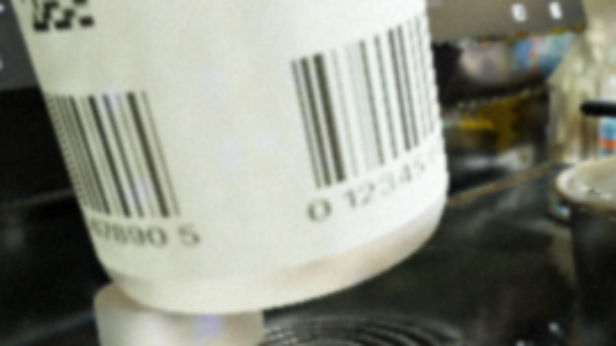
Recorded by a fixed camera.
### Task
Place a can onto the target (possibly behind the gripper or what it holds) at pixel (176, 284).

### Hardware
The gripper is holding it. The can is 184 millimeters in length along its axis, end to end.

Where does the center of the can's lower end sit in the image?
(279, 239)
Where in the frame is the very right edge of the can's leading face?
(437, 202)
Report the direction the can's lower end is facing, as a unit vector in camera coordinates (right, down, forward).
[0.19, 0.88, 0.45]
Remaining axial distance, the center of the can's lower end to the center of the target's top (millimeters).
6.4 mm
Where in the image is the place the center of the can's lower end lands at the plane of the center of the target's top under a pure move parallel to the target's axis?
(283, 279)
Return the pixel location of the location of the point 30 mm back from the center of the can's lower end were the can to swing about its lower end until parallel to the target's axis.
(258, 33)
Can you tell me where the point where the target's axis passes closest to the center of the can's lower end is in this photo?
(170, 245)
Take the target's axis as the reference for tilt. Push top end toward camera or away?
away
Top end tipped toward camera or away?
toward
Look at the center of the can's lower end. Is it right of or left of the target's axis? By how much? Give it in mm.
right, 16.6 mm
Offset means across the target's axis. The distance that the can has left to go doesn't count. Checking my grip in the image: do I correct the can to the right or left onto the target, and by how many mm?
Left, 16.6 mm
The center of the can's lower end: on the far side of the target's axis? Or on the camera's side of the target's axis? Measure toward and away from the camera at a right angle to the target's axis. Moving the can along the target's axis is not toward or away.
camera's side
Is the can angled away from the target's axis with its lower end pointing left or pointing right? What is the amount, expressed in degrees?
right, 7.3°
